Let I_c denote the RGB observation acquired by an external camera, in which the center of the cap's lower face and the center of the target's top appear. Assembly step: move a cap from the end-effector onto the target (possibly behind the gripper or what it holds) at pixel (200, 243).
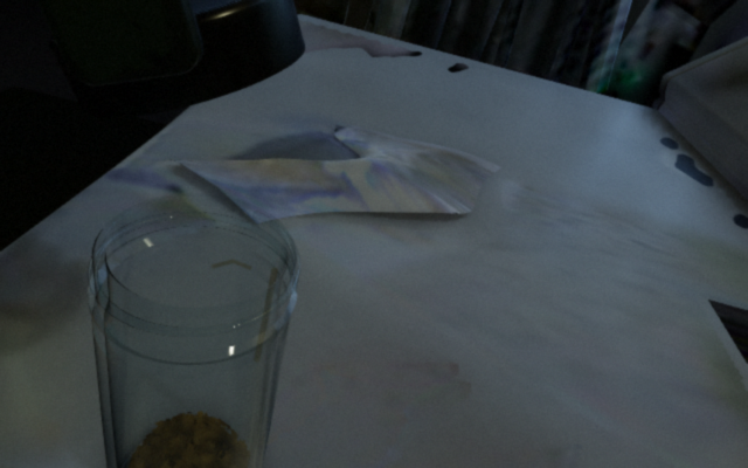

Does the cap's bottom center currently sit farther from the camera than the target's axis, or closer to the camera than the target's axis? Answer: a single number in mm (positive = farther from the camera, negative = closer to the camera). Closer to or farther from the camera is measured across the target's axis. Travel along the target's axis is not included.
21
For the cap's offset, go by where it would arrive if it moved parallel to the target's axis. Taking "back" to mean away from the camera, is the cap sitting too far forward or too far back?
too far back
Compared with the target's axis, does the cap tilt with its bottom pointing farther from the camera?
no
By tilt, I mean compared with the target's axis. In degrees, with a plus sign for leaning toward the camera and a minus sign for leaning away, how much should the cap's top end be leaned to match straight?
+8°
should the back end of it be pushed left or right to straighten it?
right
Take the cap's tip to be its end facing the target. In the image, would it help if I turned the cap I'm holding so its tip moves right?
No
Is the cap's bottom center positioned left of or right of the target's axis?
left
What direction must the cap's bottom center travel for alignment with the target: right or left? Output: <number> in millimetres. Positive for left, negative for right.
-2
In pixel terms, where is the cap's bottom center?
(197, 72)
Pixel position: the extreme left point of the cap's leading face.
(83, 102)
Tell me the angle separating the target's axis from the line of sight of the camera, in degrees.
51°
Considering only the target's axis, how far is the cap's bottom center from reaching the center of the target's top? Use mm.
32 mm
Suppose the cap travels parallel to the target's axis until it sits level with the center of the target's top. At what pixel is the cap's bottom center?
(195, 193)
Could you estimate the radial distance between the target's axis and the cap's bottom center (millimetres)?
21 mm
